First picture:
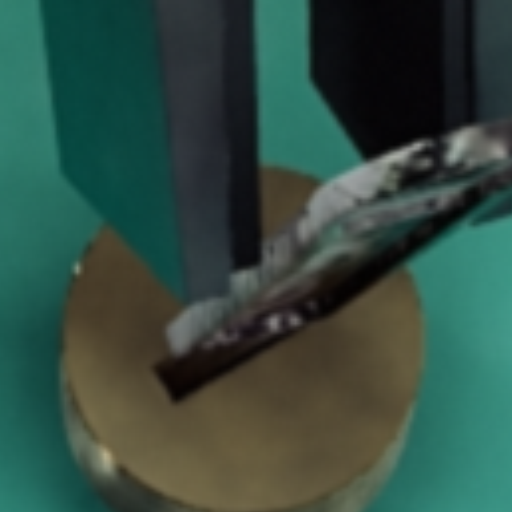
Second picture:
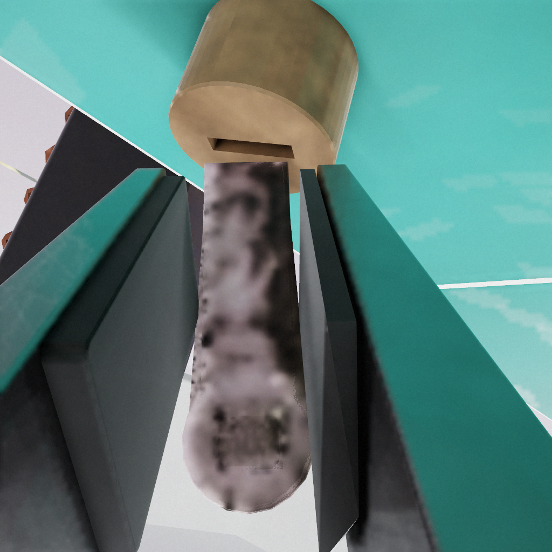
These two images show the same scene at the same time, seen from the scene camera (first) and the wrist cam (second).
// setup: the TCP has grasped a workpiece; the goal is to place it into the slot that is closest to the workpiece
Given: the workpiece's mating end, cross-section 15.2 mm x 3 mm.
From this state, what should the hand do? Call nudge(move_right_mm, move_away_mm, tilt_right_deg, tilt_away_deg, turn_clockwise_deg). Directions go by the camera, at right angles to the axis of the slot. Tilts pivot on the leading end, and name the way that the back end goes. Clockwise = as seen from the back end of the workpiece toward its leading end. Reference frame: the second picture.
nudge(-0.3, 0.4, -17, -1, -13)
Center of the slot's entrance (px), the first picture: (243, 337)
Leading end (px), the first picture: (248, 322)
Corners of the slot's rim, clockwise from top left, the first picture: (151, 366), (312, 271), (335, 308), (174, 404)
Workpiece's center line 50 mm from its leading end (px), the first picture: (452, 165)
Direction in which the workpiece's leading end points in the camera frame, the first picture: [-0.32, 0.18, 0.93]
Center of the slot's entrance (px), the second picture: (250, 148)
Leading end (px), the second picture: (246, 165)
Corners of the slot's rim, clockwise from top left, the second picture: (206, 137), (291, 145), (294, 158), (213, 150)
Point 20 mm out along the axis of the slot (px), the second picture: (217, 247)
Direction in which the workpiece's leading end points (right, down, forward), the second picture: [-0.02, -0.96, 0.27]
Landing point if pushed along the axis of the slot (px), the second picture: (252, 147)
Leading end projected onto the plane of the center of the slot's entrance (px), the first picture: (246, 332)
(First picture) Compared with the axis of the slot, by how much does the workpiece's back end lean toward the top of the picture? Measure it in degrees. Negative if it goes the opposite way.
+1
